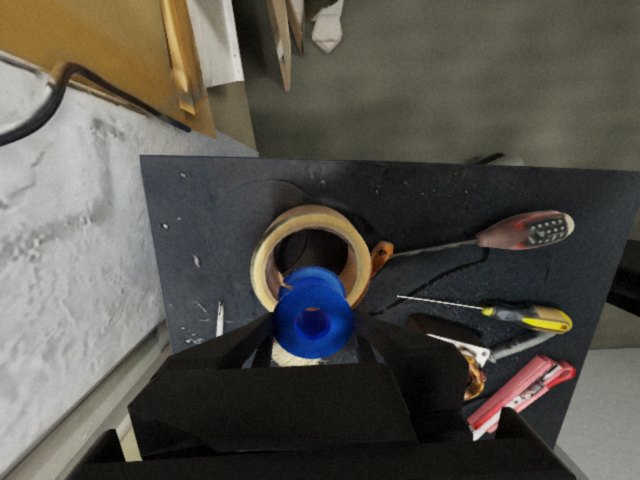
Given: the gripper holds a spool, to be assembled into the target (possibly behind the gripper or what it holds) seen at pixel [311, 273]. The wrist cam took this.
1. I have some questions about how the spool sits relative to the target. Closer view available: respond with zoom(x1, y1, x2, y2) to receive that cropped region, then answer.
zoom(230, 170, 420, 360)
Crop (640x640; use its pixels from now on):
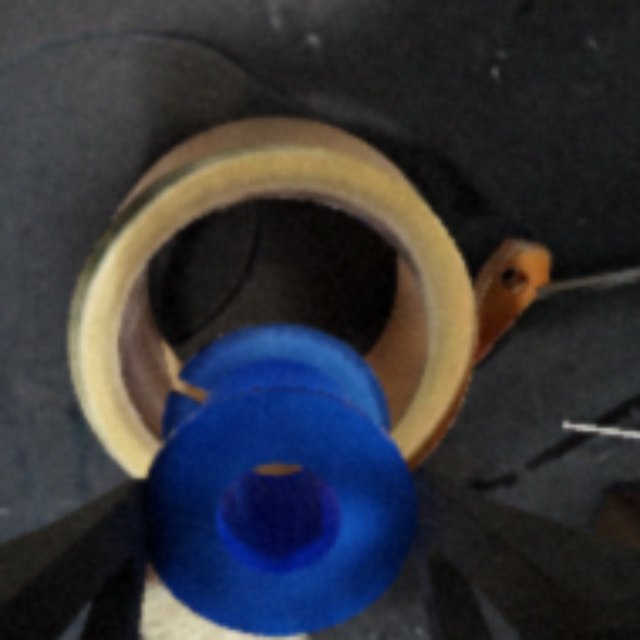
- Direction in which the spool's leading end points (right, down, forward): [-0.04, -0.25, 0.97]
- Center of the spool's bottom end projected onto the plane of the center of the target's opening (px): [275, 371]
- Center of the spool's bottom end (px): [276, 428]
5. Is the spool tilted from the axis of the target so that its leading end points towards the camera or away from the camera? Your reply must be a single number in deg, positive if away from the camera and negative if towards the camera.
2
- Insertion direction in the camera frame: [-0.04, -0.28, 0.96]
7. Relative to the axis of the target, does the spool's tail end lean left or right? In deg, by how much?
0°
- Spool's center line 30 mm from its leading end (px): [277, 507]
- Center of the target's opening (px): [273, 349]
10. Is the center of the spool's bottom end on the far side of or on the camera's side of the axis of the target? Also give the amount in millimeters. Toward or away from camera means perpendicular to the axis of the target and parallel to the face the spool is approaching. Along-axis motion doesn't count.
Far side, 6 mm
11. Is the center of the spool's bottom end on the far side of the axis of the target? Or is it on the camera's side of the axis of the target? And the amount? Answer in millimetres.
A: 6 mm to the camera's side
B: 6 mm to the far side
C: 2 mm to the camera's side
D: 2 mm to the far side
B
